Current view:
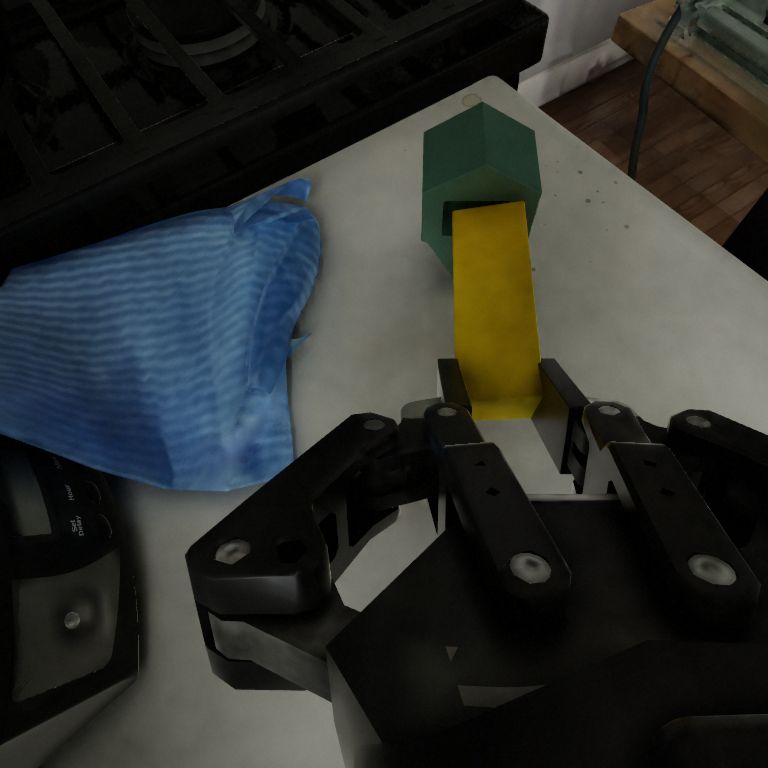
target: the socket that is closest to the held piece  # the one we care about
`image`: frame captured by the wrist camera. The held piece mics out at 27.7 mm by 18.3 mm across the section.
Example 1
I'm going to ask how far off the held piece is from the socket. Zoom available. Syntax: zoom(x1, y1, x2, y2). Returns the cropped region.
zoom(330, 110, 660, 440)
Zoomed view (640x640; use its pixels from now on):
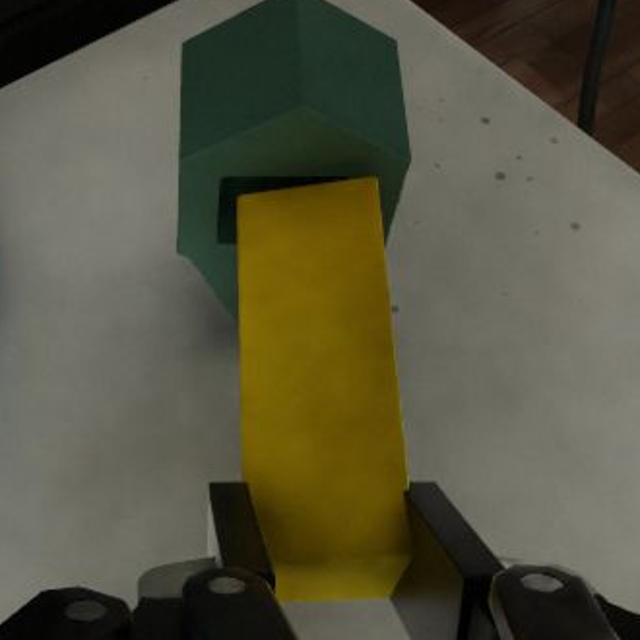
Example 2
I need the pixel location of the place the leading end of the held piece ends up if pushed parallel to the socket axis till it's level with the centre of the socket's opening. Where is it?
[307, 207]
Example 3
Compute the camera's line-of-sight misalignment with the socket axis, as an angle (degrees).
46
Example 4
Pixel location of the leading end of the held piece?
[308, 216]
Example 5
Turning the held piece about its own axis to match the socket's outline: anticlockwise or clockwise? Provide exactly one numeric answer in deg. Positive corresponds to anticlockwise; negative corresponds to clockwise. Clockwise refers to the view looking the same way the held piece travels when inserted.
-11
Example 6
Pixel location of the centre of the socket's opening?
[286, 211]
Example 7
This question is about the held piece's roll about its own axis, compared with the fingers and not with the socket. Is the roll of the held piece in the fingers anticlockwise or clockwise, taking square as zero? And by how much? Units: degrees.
11 degrees anticlockwise
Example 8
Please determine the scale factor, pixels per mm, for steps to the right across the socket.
4.9
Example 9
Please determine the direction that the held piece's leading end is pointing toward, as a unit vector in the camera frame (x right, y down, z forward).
[0.05, -0.90, 0.44]
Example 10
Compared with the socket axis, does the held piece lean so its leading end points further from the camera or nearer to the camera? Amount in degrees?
0 degrees
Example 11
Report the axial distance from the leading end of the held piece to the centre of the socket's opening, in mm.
2.3
